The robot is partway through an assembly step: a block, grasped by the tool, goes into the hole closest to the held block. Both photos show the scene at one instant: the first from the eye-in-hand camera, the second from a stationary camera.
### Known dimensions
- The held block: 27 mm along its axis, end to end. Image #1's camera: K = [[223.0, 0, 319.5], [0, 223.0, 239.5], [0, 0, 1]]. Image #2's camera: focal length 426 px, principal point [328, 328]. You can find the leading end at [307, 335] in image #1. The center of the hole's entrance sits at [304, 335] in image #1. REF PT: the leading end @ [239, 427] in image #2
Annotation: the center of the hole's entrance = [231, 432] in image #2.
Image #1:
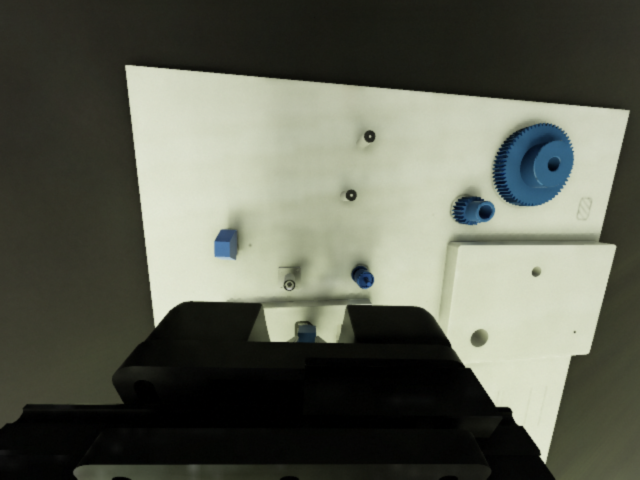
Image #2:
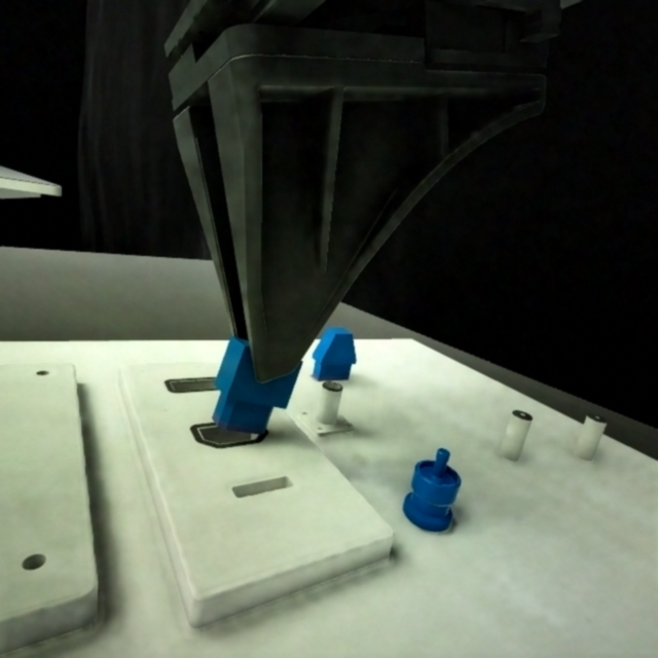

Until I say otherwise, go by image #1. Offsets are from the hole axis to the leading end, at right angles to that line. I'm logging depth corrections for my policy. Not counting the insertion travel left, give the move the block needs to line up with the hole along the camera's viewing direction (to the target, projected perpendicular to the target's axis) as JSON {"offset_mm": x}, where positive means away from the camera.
{"offset_mm": 1.3}
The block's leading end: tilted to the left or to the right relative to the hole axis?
Right
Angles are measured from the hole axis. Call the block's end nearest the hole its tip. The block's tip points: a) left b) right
b
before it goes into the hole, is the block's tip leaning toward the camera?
no
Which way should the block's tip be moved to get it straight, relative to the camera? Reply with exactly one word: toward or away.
toward
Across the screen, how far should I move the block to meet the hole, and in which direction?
2.0 mm to the left
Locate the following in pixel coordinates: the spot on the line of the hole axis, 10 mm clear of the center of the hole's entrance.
[305, 343]
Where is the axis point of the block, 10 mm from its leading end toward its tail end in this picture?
[307, 340]
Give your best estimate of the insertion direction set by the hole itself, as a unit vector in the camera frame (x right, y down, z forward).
[-0.12, -0.17, 0.98]
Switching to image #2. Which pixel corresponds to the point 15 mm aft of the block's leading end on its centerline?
[255, 383]
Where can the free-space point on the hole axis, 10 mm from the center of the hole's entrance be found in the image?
[235, 404]
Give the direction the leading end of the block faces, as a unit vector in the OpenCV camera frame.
[-0.34, 0.94, 0.04]
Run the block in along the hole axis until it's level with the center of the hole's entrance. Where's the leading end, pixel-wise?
[238, 435]
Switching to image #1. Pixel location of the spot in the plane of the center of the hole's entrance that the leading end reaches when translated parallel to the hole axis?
[307, 333]
